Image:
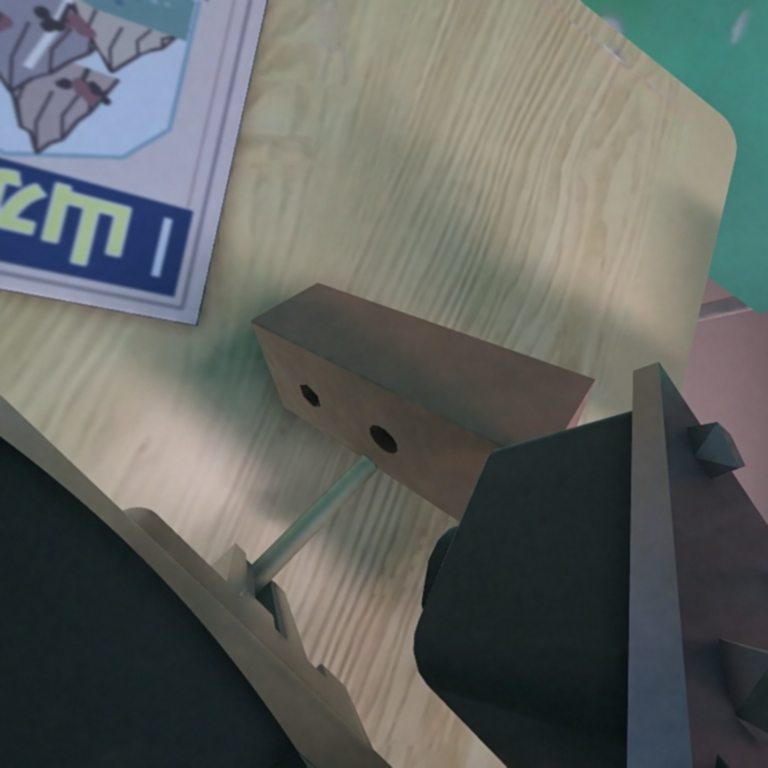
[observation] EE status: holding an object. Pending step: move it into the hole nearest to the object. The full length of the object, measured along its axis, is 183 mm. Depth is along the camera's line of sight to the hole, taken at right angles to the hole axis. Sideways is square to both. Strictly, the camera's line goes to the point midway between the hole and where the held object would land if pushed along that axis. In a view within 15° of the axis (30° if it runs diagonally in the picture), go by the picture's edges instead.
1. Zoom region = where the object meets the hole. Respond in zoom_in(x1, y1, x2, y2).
zoom_in(310, 390, 450, 530)
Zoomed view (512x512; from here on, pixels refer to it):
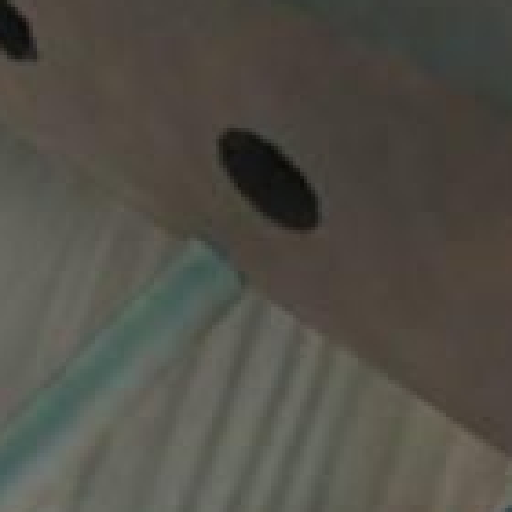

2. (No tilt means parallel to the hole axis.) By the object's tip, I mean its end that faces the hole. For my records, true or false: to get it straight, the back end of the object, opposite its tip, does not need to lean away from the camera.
True

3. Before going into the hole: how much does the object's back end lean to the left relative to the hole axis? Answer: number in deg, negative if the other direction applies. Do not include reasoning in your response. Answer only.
0

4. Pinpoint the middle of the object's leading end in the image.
(224, 259)

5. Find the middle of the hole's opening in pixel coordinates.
(267, 181)

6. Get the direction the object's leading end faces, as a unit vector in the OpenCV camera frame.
[0.69, -0.64, 0.33]

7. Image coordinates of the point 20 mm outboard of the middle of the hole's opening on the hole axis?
(98, 350)

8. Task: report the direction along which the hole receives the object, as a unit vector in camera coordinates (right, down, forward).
[0.64, -0.56, 0.53]

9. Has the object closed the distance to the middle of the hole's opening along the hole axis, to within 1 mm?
No

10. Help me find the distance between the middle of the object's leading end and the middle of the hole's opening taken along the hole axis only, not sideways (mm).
7.8 mm

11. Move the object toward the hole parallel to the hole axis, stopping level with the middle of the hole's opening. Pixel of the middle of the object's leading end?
(285, 196)

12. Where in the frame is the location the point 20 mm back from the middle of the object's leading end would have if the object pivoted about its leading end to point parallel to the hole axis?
(41, 446)
